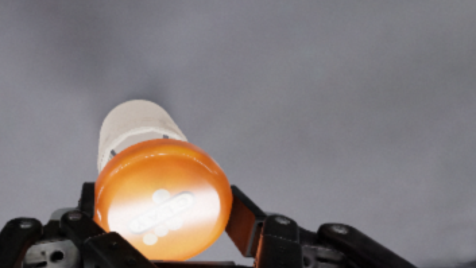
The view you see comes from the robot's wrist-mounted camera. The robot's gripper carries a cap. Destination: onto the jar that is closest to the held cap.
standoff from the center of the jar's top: 46.6 mm
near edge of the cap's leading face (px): (140, 141)

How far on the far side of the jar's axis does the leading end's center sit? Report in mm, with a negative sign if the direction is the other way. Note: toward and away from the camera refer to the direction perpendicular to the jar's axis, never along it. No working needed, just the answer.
-4.8

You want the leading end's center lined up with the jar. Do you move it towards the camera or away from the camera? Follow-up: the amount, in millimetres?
away, 4.8 mm
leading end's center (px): (158, 200)
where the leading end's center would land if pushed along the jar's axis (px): (147, 166)
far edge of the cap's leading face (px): (172, 249)
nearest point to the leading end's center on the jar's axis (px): (157, 208)
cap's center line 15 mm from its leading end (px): (162, 215)
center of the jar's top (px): (147, 173)
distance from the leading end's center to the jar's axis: 5.1 mm
